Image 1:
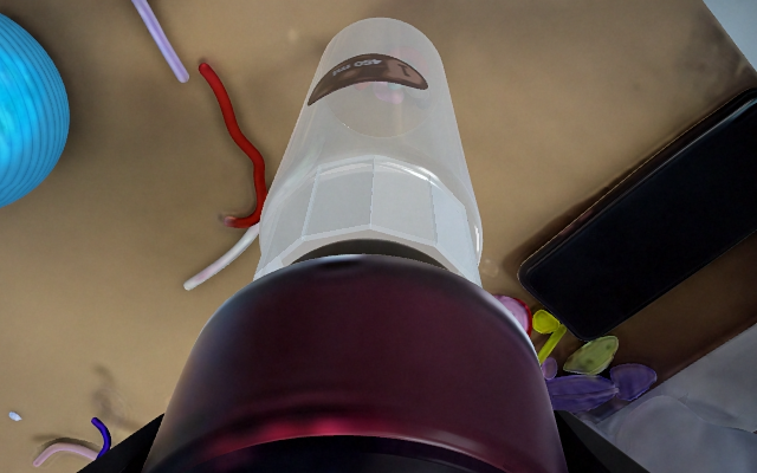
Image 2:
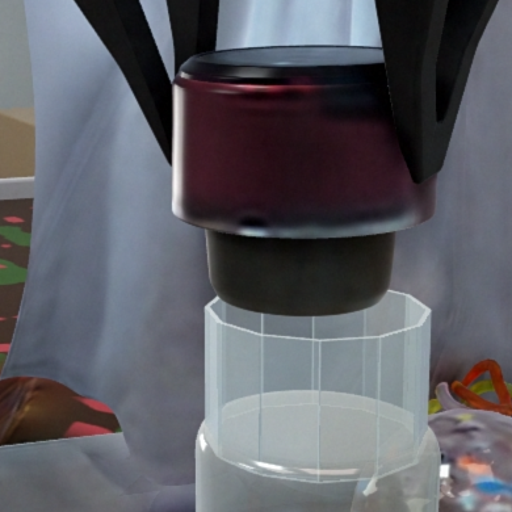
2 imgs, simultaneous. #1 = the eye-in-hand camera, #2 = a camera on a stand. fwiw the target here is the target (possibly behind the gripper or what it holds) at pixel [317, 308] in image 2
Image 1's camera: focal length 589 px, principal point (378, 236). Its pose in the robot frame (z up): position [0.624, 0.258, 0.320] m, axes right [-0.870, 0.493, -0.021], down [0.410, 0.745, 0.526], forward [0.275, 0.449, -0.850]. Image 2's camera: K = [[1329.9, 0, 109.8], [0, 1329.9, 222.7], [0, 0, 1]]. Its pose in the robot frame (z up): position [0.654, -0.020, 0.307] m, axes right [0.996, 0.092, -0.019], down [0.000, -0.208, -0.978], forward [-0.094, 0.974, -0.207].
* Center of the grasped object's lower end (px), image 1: (369, 317)
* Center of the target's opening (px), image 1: (366, 330)
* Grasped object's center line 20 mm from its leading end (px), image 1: (365, 379)
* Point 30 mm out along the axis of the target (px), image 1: (360, 426)
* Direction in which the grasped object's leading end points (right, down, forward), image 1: [0.02, -0.52, 0.85]
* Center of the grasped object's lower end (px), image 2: (298, 294)
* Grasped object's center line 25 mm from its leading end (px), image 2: (300, 204)
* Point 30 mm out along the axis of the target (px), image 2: (318, 202)
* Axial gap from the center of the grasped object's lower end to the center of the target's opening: 5.8 mm
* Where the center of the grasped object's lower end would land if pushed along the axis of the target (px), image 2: (298, 315)
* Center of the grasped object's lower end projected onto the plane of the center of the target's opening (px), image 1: (370, 302)
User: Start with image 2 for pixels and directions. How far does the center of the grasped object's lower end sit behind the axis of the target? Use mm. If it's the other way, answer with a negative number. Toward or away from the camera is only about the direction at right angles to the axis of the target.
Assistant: -7.5
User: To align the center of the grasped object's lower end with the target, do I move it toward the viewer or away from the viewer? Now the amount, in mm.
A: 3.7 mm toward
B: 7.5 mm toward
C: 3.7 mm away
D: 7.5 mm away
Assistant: D
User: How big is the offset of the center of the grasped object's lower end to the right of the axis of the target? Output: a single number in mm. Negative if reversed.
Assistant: -5.0
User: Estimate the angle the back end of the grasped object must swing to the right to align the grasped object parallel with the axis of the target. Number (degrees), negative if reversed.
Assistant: -0.1
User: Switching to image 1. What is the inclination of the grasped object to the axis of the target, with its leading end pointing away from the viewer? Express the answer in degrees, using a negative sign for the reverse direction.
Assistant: 0.3
